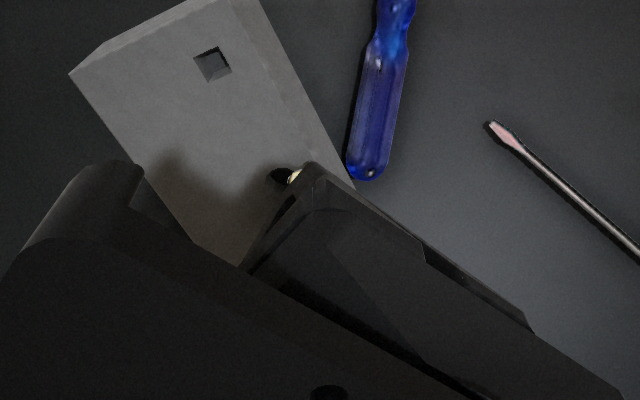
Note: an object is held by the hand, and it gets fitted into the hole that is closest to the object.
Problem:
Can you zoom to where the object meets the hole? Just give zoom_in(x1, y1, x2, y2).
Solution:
zoom_in(250, 120, 380, 250)
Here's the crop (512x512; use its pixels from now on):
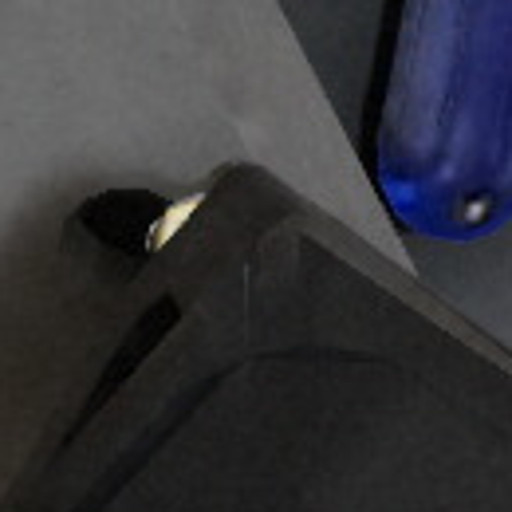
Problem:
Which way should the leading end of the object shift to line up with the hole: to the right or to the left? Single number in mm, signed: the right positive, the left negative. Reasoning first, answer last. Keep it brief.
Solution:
Leading end at x=214, y=239, hole at x=132, y=251
Gap along the axis ≈ 0.6 mm
Pushed straight in, it lands at x=214, y=234
Its miss has a component of 78.8 px to the right
Scale that way ≈ 13.33 px/mm
Offset = 78.8 / 13.33 = 5.9 mm
=> -5.9
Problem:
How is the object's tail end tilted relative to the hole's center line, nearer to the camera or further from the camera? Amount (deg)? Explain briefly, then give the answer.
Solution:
If it were straight, the object would be seen about 33° from end-on
It's seen about 35° from end-on
Its tail end leans 35 - 33 = 2° further from the camera, so its leading end points nearer to the camera
=> Further, 2°
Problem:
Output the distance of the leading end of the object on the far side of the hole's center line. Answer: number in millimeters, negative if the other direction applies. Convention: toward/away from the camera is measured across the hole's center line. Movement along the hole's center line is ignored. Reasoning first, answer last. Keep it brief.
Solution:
Leading end at x=214, y=239, hole at x=132, y=251
Gap along the axis ≈ 0.6 mm
Pushed straight in, it lands at x=214, y=234
Its miss has a component of 30.4 px nearer to the camera
Scale that way ≈ 11.13 px/mm
Offset = 30.4 / 11.13 = 2.7 mm
=> -2.7
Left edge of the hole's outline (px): x=58, y=238
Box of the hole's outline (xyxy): [59, 188, 204, 311]
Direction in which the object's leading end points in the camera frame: [0.00, -0.61, 0.80]
